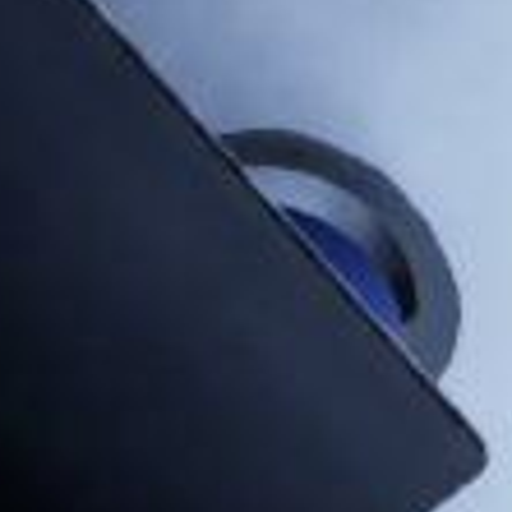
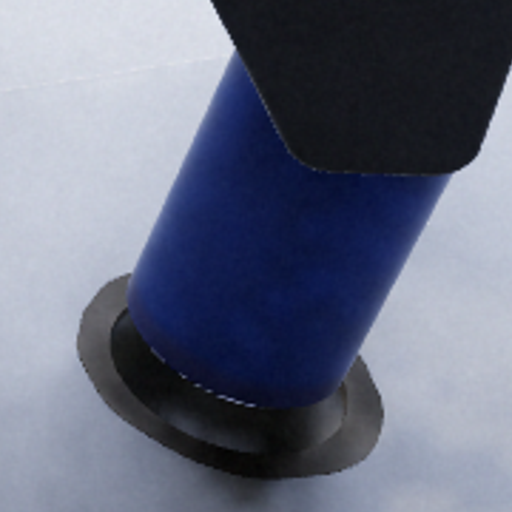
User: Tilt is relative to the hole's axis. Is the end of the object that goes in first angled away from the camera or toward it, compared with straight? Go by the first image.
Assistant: toward
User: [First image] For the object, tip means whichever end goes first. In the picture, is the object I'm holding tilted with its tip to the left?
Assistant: No
